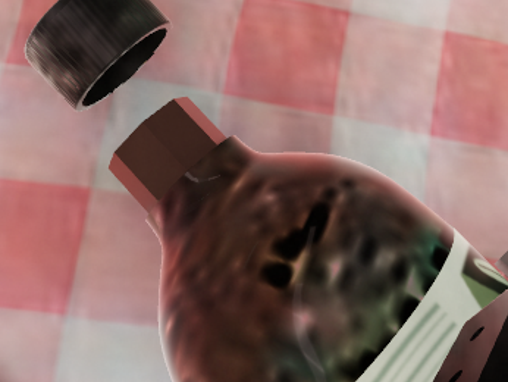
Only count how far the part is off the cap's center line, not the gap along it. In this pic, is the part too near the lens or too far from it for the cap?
Too far
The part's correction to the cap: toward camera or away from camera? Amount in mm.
Toward camera, 4.0 mm.
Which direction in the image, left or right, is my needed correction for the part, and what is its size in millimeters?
Right, 6.1 mm
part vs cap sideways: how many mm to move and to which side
6.1 mm, right
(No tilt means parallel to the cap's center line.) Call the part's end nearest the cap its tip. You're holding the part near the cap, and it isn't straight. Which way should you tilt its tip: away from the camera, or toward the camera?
toward
